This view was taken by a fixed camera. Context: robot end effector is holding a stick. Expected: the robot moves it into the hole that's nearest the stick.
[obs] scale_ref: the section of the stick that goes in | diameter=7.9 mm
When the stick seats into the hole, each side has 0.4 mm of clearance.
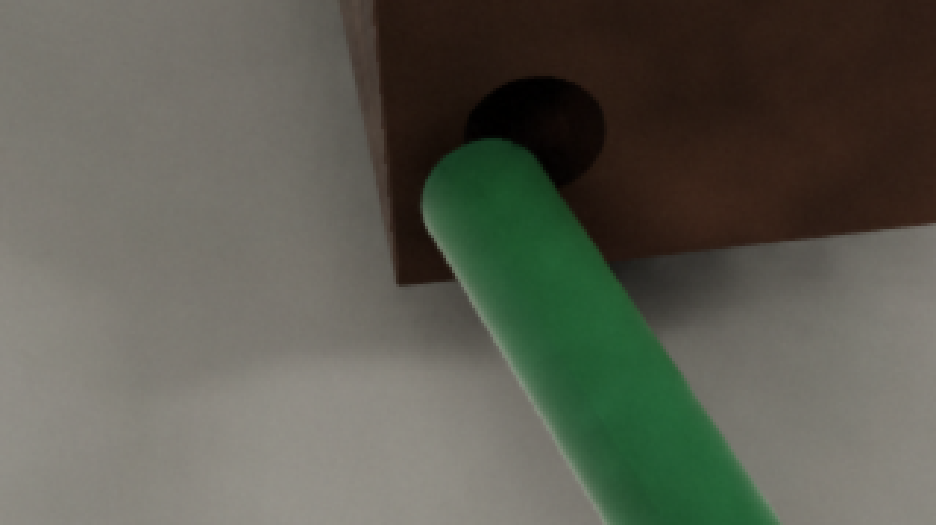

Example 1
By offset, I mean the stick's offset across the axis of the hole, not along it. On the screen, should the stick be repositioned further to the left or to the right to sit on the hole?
It should be repositioned further to the right.
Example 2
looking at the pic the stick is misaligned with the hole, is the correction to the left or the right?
to the right
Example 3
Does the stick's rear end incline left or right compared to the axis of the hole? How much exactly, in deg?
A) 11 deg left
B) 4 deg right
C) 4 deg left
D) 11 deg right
D
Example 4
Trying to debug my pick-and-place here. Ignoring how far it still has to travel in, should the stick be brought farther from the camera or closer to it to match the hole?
Closer
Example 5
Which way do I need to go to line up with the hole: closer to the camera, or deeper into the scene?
Closer to the camera.
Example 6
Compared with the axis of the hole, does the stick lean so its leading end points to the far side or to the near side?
Far side
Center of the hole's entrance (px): x=534, y=136
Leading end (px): x=483, y=195
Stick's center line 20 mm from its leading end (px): x=596, y=371
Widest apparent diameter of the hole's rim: 144 px
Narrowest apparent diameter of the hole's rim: 115 px
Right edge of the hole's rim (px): x=605, y=118
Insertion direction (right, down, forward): [-0.22, -0.69, 0.69]
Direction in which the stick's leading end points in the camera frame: [-0.39, -0.58, 0.71]
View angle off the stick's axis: 35 deg
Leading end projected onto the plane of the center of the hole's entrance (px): x=479, y=178
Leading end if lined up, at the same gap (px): x=539, y=153
